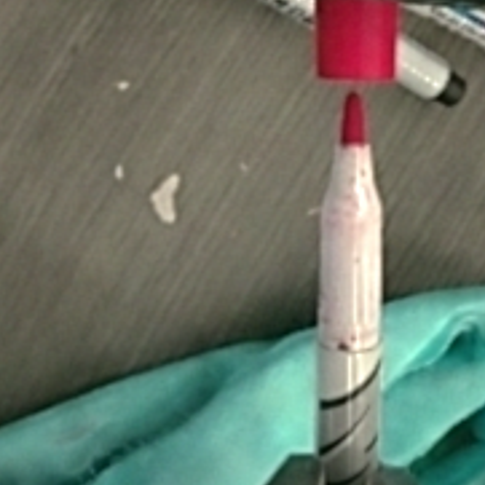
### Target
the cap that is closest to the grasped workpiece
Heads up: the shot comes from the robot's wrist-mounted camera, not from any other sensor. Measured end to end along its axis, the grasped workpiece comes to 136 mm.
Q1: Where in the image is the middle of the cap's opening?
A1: (355, 78)

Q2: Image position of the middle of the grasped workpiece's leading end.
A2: (353, 91)

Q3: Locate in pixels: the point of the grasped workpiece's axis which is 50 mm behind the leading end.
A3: (347, 420)

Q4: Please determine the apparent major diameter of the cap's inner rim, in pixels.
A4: 69 px

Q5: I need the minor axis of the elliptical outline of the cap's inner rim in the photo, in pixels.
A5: 5 px

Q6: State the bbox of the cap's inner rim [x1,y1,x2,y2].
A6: [321, 76, 390, 81]

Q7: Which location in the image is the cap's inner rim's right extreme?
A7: (390, 79)

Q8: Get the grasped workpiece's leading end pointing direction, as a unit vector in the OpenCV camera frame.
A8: [0.00, -0.91, -0.42]

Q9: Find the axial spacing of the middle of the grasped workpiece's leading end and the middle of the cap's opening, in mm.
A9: 1.7 mm

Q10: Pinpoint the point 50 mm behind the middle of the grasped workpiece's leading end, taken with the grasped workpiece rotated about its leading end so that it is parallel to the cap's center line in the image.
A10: (348, 434)

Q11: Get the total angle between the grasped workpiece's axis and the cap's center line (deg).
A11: 5°
